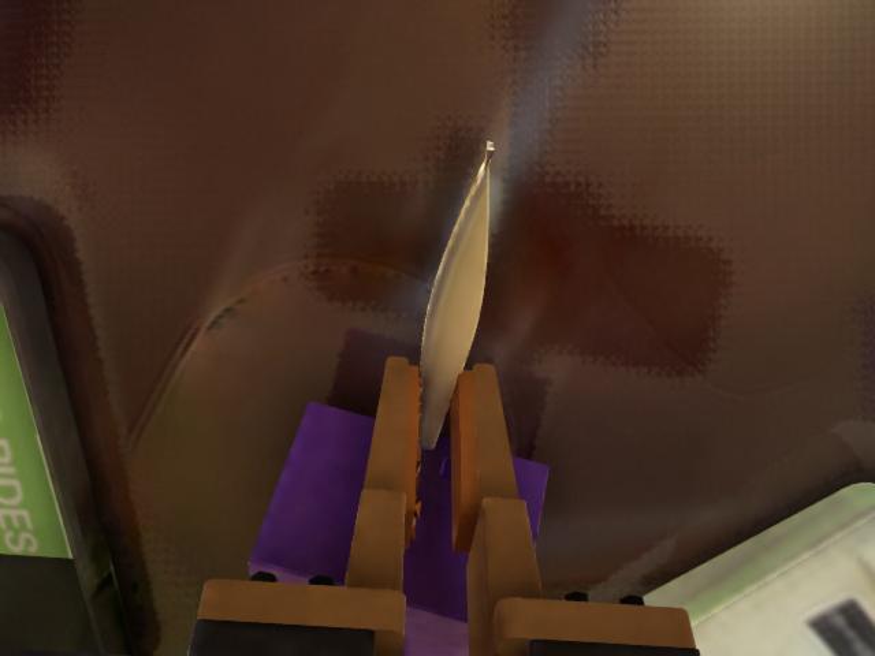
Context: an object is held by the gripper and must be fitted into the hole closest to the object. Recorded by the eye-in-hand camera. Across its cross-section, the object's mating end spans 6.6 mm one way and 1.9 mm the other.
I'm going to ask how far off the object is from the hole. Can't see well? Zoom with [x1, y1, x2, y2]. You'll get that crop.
[330, 290, 540, 500]
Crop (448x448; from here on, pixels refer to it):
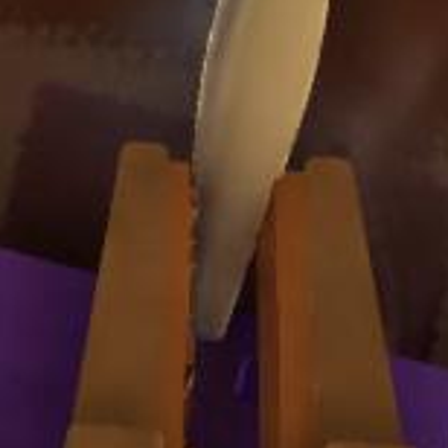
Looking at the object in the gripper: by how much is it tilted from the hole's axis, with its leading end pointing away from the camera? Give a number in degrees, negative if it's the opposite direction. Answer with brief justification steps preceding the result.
Leading end at (199, 333)
30 mm back along its center line: (254, 91)
If it were straight, that would be at (240, 168)
The difference has a component of 87.8 px further from the camera
At about 9.41 px/mm, that's 87.8 / 9.41 = 9.3 mm
Its rear end leans asin(9.3 / 30) = 18° that way, so its leading end points nearer to the camera
Answer: -18
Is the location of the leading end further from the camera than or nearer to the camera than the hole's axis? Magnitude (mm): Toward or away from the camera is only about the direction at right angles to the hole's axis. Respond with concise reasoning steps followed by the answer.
Leading end at (199, 333), hole at (285, 389)
Gap along the axis ≈ 3.1 mm
Pushed straight in, it lands at (196, 347)
Its miss has a component of 13.9 px further from the camera
Scale that way ≈ 8.99 px/mm
Offset = 13.9 / 8.99 = 1.5 mm
Answer: further, 1.5 mm
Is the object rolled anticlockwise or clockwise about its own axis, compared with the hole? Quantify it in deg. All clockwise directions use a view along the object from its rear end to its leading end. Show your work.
Across its leading end, its midline runs from (176, 329) to (223, 336)
Matched to the hole, that would run from (176, 327) to (223, 339)
So it's rolled about 9° anticlockwise
Answer: anticlockwise, 9°
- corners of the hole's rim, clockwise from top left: (244, 355), (337, 380), (327, 424), (232, 398)
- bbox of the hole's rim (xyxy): [232, 355, 337, 424]
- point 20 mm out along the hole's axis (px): (319, 290)
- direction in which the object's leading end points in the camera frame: [-0.17, 0.80, 0.58]
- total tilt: 18°
